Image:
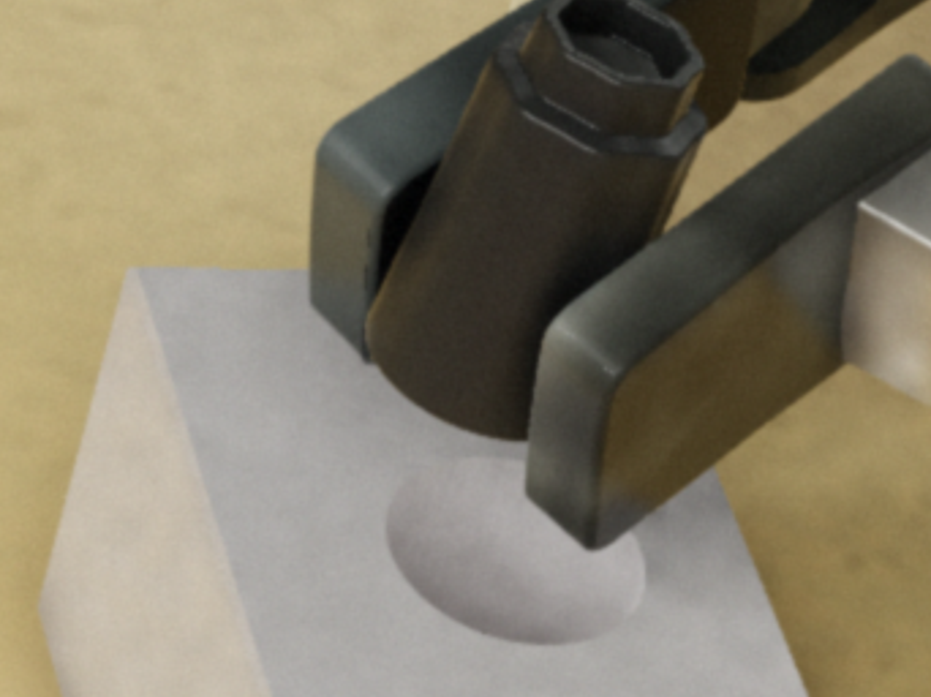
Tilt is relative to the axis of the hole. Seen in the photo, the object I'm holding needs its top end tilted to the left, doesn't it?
Yes
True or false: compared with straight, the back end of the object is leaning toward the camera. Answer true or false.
false
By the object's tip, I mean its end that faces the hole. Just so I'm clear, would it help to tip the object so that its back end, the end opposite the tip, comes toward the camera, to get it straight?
Yes
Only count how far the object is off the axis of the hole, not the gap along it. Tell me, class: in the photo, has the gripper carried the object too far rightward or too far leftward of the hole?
It has carried it too far leftward.
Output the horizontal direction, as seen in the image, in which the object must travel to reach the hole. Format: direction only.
right
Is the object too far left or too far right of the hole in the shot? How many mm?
Left, 6.8 mm
